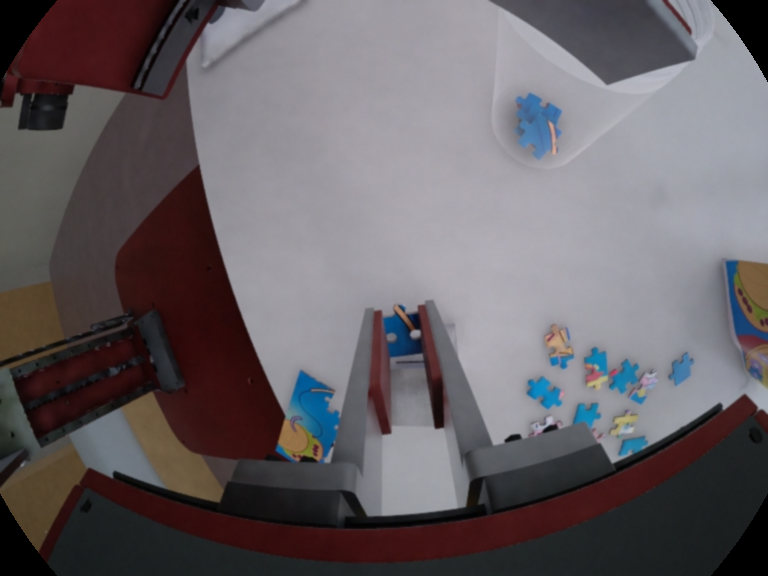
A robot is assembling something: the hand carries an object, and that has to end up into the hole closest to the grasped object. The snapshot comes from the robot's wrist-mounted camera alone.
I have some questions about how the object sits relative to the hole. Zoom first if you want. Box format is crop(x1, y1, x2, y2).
crop(350, 260, 460, 370)
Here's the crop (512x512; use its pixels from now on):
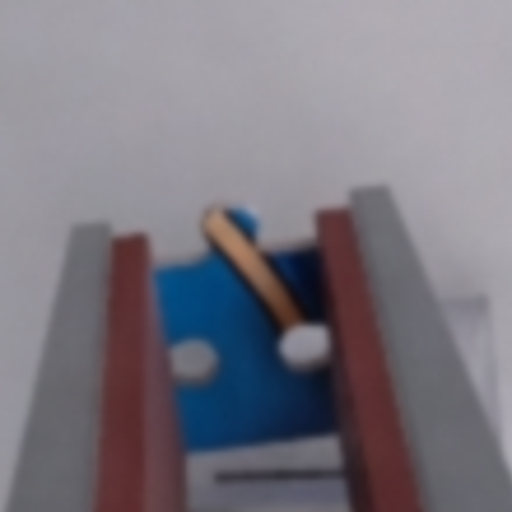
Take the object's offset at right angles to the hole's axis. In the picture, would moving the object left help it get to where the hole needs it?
No
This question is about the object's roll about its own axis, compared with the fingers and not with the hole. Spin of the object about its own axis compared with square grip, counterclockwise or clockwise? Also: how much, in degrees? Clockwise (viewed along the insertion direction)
0°
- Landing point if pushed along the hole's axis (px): (267,478)
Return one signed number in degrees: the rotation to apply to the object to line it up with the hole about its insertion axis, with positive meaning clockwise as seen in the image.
15
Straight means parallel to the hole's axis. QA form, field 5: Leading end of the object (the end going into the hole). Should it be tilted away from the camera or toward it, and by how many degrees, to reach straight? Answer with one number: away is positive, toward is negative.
-20°
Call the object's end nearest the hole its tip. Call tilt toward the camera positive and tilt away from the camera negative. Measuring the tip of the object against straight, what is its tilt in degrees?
-20°
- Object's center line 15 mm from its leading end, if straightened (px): (239,280)
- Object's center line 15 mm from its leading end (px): (242,305)
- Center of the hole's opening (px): (292,474)
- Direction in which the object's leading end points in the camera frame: [0.15, 0.88, 0.46]
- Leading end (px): (262,440)
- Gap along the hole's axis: 3.8 mm
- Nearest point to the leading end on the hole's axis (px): (287,436)
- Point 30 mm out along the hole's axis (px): (247,149)
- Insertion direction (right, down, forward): [0.15, 0.98, 0.14]
